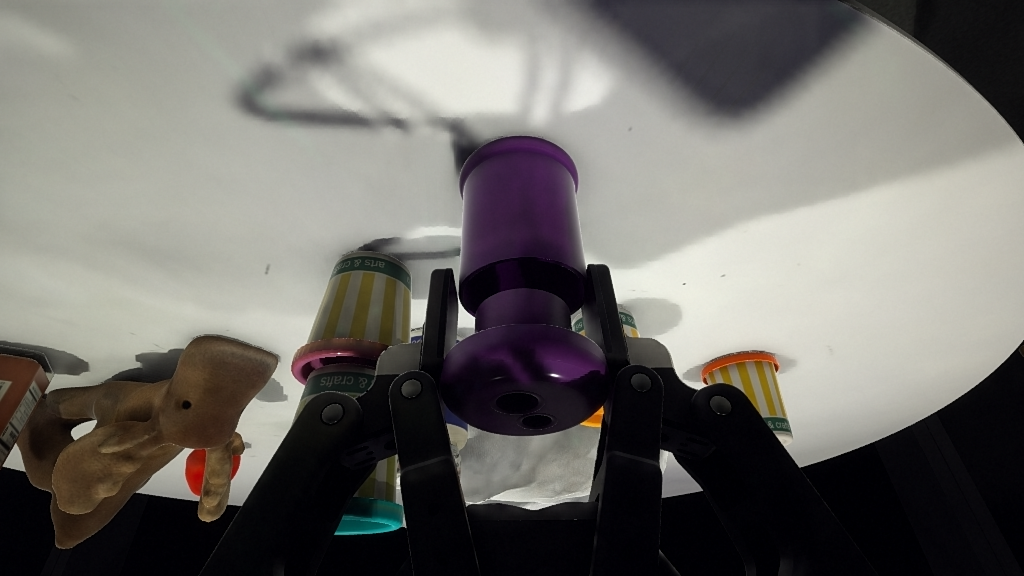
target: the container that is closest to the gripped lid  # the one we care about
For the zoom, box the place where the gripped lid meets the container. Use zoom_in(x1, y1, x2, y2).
zoom_in(390, 230, 690, 530)
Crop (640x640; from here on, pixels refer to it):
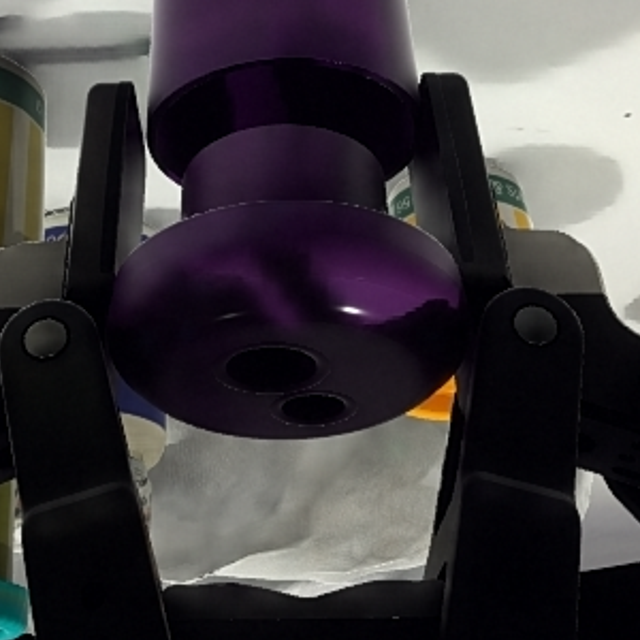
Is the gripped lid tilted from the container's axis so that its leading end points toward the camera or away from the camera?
away
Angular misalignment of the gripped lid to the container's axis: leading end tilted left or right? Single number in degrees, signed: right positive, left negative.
0.4
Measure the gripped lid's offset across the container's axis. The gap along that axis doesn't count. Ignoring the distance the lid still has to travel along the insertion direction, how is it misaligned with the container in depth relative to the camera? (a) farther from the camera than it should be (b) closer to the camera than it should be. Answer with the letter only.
b
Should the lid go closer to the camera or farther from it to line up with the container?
Farther
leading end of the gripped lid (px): (283, 188)
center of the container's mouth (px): (285, 142)
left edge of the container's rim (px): (156, 148)
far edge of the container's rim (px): (287, 205)
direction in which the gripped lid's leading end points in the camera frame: [-0.01, -0.77, 0.64]
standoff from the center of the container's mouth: 11 mm
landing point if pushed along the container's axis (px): (280, 125)
